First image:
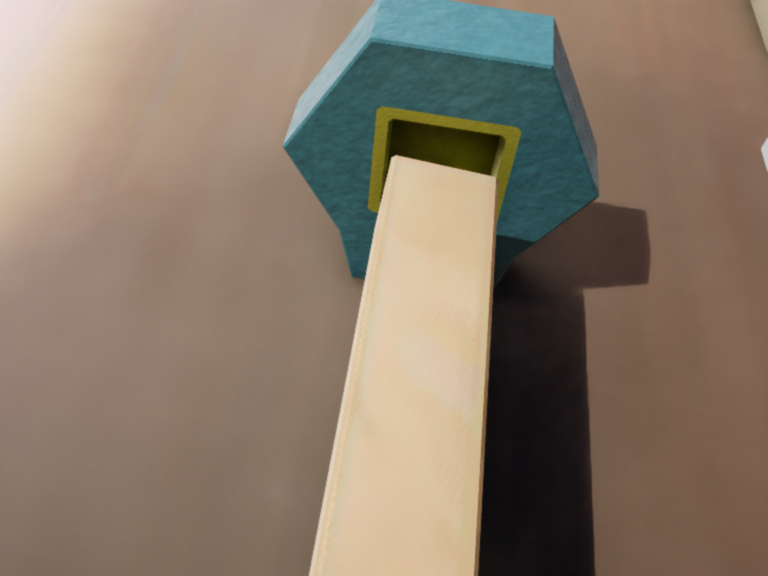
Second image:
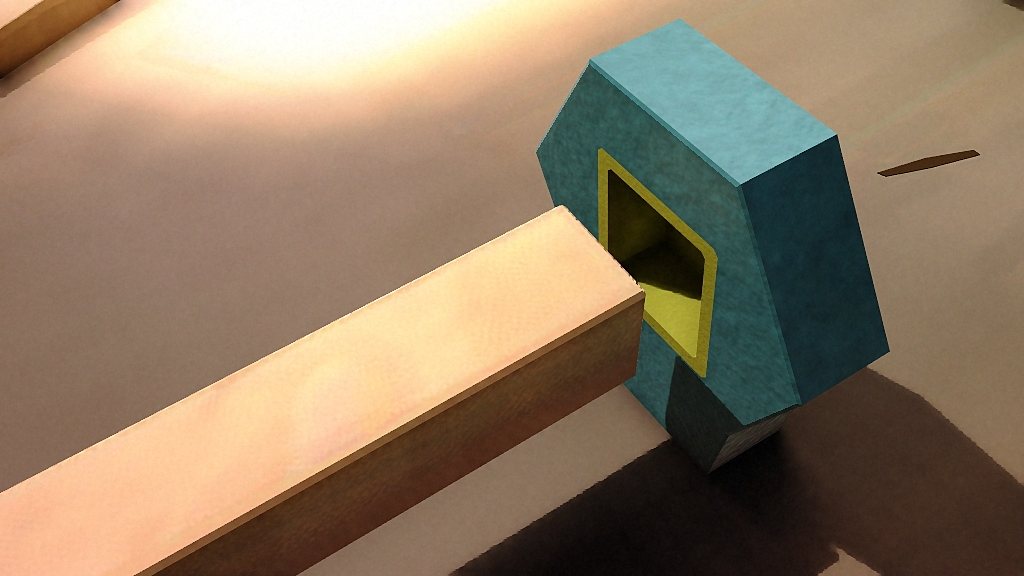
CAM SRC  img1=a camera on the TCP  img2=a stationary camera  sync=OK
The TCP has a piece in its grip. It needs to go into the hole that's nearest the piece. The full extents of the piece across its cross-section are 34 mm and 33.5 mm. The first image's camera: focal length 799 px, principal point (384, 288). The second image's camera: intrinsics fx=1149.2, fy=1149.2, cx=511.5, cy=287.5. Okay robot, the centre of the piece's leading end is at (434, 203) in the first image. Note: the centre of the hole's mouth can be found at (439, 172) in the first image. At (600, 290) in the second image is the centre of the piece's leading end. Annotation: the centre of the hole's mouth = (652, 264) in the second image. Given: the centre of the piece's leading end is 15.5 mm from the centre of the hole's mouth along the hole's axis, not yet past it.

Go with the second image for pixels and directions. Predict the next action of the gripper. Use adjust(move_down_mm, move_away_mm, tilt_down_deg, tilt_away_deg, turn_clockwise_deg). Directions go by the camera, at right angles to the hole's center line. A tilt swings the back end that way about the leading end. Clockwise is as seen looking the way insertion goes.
adjust(0.4, 0.1, -1, 0, -5)

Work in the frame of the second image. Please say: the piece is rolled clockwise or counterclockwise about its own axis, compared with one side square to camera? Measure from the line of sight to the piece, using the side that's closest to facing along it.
Counterclockwise

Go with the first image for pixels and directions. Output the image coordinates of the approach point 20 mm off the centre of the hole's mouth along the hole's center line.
(433, 214)

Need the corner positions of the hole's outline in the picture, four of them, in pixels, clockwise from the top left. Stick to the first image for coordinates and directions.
(388, 118), (506, 136), (485, 221), (379, 204)

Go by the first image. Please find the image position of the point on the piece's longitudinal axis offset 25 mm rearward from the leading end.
(427, 261)

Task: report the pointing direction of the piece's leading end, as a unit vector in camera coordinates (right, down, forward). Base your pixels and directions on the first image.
[0.13, -0.76, 0.64]

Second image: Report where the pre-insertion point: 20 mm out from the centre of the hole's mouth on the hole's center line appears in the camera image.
(585, 299)

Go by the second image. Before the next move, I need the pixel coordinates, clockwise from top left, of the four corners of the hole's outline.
(607, 166), (705, 255), (695, 360), (607, 272)

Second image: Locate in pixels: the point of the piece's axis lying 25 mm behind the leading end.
(515, 337)

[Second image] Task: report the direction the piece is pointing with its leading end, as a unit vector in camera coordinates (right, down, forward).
[0.83, -0.44, 0.33]

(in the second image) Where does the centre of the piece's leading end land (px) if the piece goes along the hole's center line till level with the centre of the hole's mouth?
(651, 263)

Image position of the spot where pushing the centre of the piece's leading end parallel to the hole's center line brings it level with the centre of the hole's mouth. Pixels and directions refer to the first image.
(439, 171)
